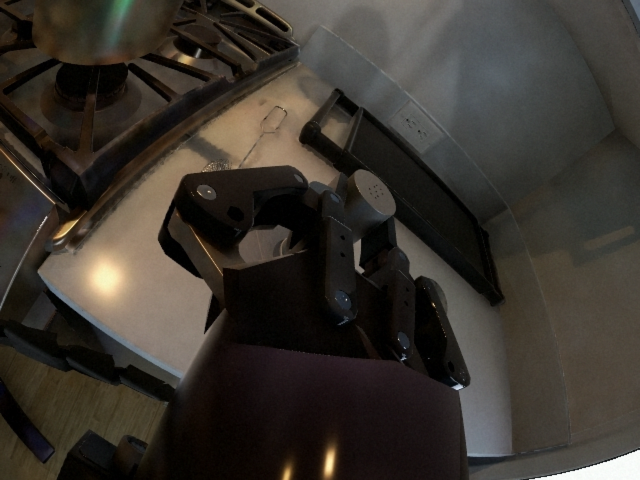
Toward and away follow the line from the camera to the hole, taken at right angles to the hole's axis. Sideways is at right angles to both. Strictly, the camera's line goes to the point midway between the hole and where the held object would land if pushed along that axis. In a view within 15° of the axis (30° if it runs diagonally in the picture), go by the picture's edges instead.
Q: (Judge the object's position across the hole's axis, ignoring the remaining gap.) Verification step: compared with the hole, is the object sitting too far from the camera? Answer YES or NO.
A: YES
